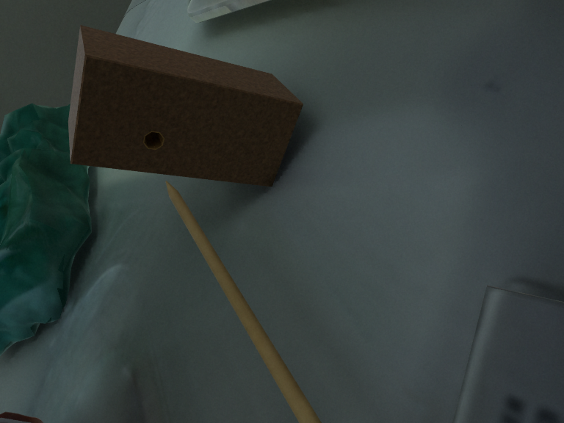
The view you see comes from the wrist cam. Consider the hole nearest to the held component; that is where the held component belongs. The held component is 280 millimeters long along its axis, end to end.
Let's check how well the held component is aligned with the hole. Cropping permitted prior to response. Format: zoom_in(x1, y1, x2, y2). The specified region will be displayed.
zoom_in(90, 100, 230, 240)
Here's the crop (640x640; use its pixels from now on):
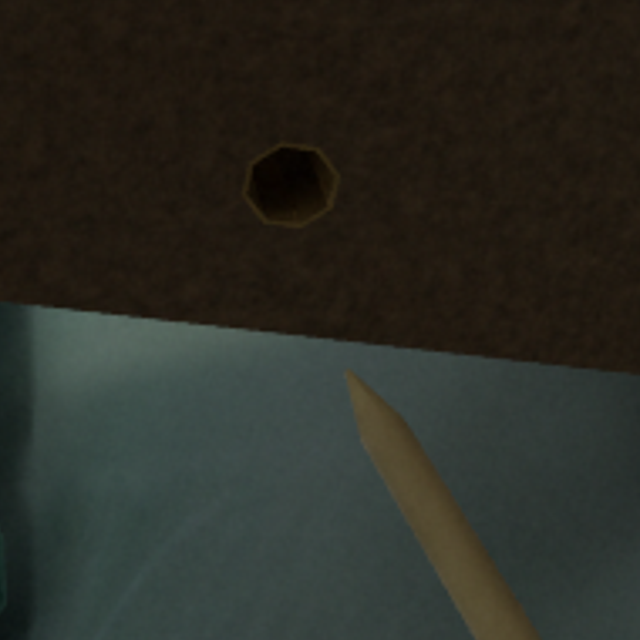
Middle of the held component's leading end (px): [348, 372]
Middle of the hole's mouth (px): [291, 185]
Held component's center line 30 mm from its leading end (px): [449, 541]
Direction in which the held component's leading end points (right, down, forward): [-0.46, -0.50, 0.73]
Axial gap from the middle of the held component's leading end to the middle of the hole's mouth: 30.6 mm
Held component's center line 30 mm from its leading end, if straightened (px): [416, 564]
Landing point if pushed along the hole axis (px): [293, 217]
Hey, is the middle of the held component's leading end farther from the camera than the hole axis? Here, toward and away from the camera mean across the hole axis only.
Yes
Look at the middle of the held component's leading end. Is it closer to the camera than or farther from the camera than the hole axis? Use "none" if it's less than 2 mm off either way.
Farther
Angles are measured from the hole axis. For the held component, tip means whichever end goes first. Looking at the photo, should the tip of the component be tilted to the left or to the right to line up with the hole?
To the right.
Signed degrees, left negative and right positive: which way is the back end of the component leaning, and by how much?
+6°
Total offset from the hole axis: 3.6 mm
